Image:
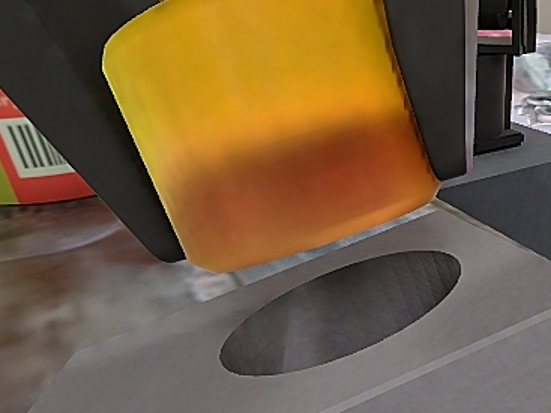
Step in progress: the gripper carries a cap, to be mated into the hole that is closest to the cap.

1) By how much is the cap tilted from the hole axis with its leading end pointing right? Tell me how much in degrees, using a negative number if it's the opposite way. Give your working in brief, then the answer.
Leading end at (326, 232)
20 mm back along its center line: (269, 77)
If it were straight, that would be at (262, 76)
The difference has a component of 6.6 px right
At about 8.39 px/mm, that's 6.6 / 8.39 = 0.8 mm
Its rear end leans asin(0.8 / 20) = 2° that way, so its leading end points left
Answer: -2
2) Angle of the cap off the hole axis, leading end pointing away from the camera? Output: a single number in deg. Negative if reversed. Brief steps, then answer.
If it were straight, the cap would be seen about 78° from end-on
It's seen about 86° from end-on
Its rear end leans 86 - 78 = 8° farther from the camera, so its leading end points closer to the camera
Answer: -8
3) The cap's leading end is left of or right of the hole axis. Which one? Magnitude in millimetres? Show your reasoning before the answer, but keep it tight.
Leading end at (326, 232), hole at (342, 303)
Gap along the axis ≈ 10.2 mm
Pushed straight in, it lands at (354, 299)
Its miss has a component of 12.9 px right
Scale that way ≈ 7.23 px/mm
Offset = 12.9 / 7.23 = 1.8 mm
Answer: 1.8 mm right
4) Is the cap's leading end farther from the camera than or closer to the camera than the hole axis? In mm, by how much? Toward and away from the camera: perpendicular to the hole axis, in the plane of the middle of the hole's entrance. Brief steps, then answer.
Leading end at (326, 232), hole at (342, 303)
Gap along the axis ≈ 10.2 mm
Pushed straight in, it lands at (354, 299)
Its miss has a component of 1.5 px closer to the camera
Scale that way ≈ 2.32 px/mm
Offset = 1.5 / 2.32 = 0.6 mm
Answer: 0.6 mm closer
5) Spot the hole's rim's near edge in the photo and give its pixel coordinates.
(360, 350)
